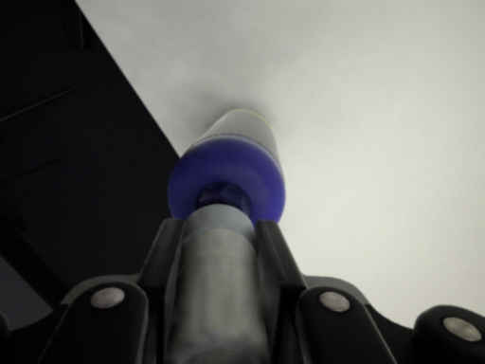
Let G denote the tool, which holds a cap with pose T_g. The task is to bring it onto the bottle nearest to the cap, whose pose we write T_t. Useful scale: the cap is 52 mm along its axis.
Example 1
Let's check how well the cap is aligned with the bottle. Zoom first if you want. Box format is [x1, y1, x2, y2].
[100, 134, 330, 364]
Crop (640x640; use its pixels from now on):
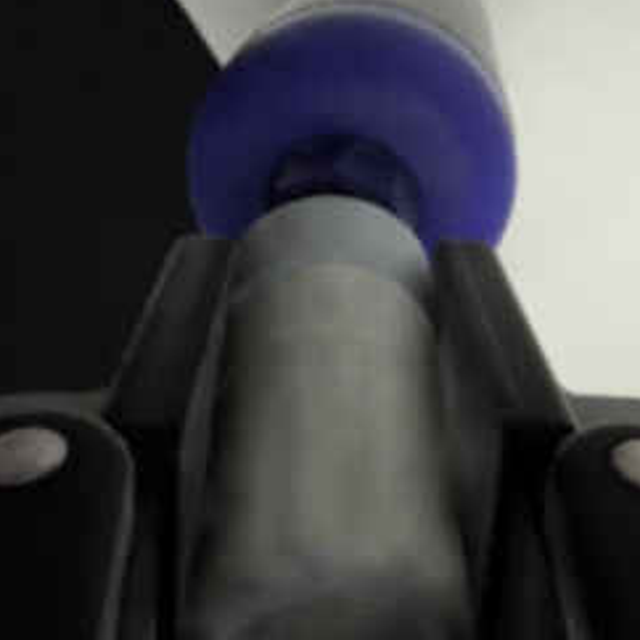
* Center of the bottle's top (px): x=330, y=245
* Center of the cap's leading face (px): x=328, y=290
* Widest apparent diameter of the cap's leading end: 211 px
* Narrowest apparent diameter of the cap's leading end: 186 px
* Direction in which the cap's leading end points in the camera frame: [-0.08, -0.31, 0.95]
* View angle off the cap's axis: 28.6 degrees
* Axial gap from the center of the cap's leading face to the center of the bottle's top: 4 mm
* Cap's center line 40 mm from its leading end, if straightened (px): x=254, y=558
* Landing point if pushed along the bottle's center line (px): x=333, y=273
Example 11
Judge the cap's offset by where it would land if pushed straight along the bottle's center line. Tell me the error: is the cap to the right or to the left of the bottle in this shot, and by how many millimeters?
To the right, 1 millimeter
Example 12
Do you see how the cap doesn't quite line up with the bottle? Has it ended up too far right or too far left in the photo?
It's ended up too far right.
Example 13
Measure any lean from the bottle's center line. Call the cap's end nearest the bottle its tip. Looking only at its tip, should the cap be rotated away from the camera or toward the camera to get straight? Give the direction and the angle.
Toward the camera, 3.0°
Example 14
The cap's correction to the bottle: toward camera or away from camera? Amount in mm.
Toward camera, 3 mm.
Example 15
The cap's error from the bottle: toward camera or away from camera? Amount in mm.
Away from camera, 3 mm.
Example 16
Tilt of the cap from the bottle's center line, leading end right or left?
Left
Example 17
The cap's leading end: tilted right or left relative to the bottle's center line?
Left
